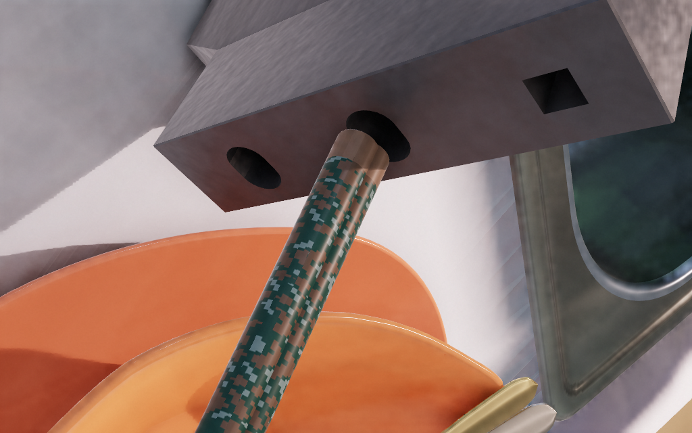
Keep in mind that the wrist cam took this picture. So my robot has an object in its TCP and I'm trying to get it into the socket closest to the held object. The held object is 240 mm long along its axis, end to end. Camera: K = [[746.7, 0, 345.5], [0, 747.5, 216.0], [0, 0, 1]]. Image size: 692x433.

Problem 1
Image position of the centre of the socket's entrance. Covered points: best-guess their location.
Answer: (378, 136)
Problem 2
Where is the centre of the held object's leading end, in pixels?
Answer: (364, 147)
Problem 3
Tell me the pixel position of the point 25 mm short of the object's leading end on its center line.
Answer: (321, 238)
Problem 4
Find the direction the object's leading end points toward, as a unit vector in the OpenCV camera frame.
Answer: [0.36, -0.78, 0.51]
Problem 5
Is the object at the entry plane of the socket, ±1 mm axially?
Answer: No
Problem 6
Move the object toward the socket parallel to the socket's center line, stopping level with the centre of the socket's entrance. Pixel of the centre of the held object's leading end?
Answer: (375, 124)
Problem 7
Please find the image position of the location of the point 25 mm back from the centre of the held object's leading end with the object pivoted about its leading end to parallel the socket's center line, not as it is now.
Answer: (322, 238)
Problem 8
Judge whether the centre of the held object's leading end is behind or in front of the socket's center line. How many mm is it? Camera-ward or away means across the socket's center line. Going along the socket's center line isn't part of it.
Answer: 3.6 mm in front
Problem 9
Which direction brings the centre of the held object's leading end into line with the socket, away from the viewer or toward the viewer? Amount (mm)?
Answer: 3.6 mm away
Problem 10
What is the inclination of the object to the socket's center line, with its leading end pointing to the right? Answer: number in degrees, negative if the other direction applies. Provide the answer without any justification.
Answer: 0
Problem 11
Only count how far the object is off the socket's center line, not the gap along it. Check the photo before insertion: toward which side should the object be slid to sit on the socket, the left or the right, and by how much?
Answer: The right, 1.8 mm
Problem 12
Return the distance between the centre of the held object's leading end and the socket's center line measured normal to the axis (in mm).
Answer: 4.0
